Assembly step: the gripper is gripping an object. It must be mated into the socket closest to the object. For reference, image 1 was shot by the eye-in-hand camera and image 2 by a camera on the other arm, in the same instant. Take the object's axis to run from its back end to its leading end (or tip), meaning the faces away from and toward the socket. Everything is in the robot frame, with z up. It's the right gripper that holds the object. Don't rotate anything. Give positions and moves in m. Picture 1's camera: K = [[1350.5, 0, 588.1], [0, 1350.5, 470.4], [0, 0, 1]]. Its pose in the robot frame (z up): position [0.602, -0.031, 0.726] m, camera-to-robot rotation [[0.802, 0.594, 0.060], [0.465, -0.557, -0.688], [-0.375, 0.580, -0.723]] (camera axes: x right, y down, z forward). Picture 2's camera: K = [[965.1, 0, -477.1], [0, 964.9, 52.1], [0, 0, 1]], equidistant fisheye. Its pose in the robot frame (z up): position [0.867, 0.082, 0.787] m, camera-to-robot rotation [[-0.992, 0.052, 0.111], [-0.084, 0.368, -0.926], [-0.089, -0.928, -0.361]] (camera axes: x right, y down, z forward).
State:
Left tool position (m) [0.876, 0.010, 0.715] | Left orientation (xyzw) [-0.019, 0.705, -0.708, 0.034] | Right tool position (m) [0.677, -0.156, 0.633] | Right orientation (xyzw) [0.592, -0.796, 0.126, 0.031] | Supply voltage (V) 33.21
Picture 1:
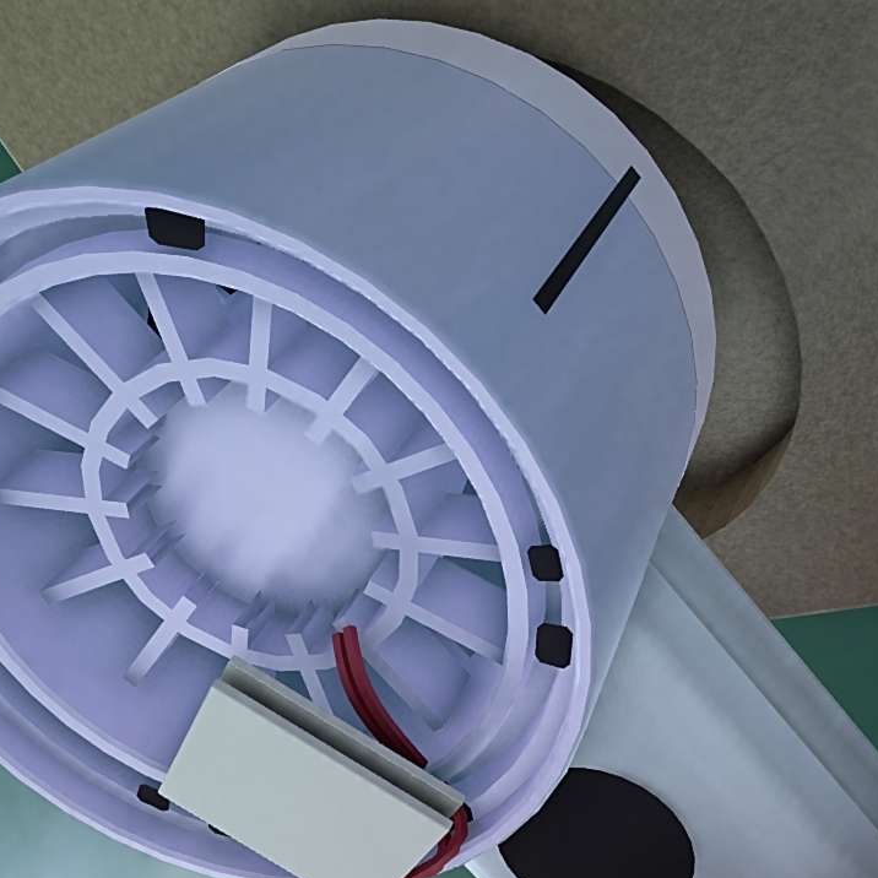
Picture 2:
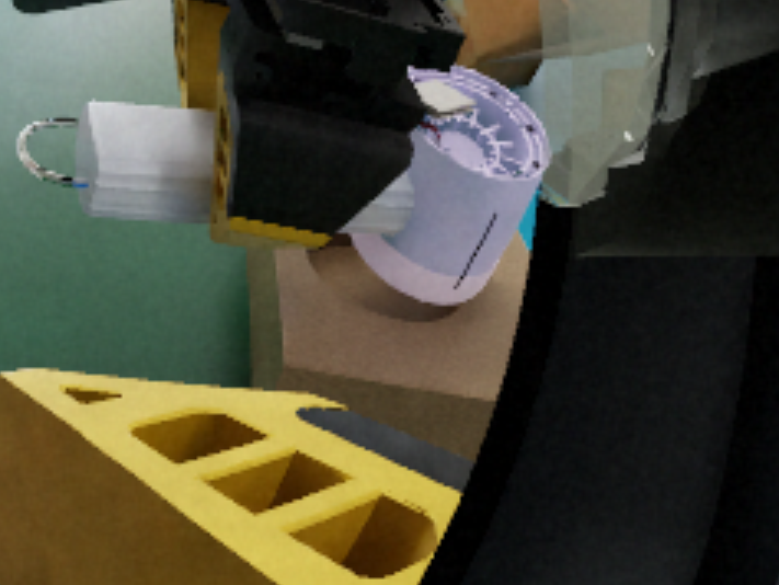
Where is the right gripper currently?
[0.677, -0.156, 0.633]
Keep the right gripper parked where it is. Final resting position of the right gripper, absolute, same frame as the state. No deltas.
[0.677, -0.156, 0.633]
